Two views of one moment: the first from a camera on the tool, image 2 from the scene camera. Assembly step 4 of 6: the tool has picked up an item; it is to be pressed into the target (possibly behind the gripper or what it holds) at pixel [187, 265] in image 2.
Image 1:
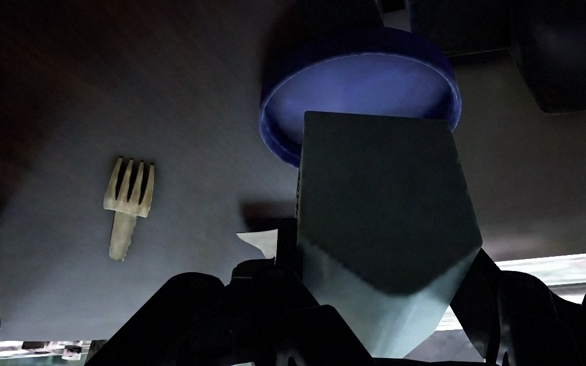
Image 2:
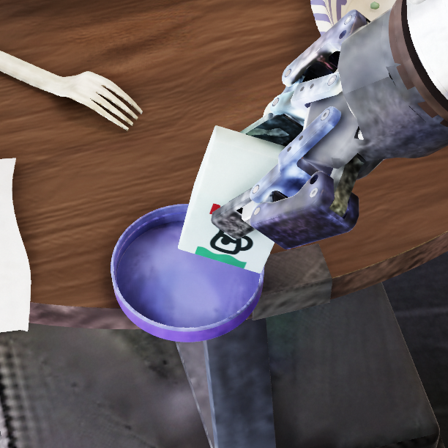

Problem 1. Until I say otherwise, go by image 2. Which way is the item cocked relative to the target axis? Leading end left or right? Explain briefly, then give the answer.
Leading end at (226, 228)
50 mm back along its center line: (247, 176)
If it were straight, that would be at (227, 175)
The difference has a component of 19.7 px right
At about 1.79 px/mm, that's 19.7 / 1.79 = 11.0 mm
Its tail end leans asin(11.0 / 50) = 13° that way, so its leading end points left
So: Left
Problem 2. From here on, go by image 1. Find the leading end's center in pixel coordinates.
(364, 165)
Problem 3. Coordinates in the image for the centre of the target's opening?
(358, 124)
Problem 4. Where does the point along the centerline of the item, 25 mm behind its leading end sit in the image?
(369, 215)
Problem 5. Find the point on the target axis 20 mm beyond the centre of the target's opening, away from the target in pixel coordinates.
(361, 159)
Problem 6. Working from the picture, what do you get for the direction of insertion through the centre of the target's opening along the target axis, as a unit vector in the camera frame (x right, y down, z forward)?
[0.00, -0.85, 0.53]
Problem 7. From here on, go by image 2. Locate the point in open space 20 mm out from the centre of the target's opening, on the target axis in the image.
(186, 246)
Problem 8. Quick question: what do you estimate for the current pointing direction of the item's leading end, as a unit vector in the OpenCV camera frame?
[-0.19, 0.53, 0.83]
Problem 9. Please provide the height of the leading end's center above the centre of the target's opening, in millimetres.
39.0
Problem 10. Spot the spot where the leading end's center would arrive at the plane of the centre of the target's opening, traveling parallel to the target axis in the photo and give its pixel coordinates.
(226, 266)
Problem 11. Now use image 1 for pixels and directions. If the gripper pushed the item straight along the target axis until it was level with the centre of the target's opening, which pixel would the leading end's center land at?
(357, 90)
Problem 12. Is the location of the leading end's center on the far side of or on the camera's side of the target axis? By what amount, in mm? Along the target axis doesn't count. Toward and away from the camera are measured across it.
23.7 mm to the camera's side
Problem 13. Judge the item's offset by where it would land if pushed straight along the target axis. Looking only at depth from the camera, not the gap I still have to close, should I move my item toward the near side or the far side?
Toward the far side.
